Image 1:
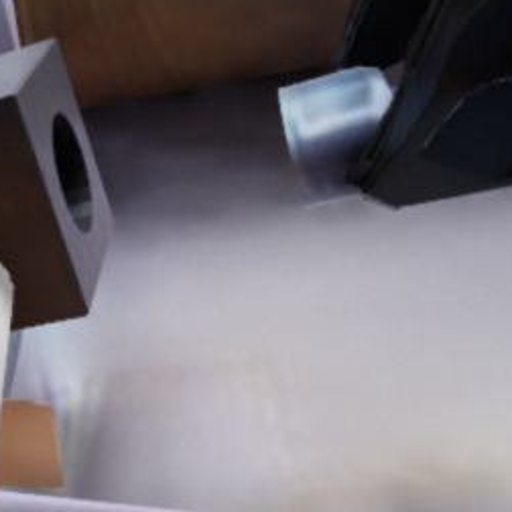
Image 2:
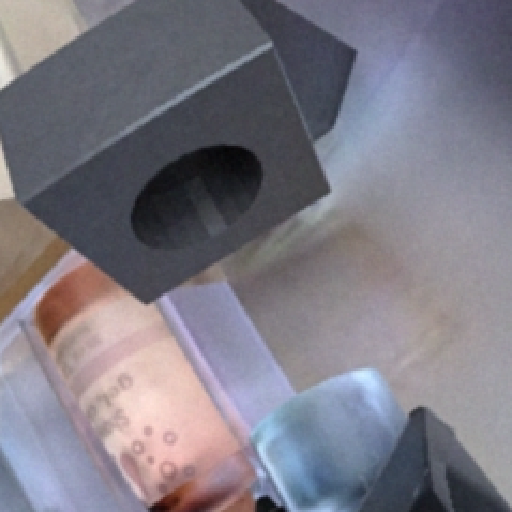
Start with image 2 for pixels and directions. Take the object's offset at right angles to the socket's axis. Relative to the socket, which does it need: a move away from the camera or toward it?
toward
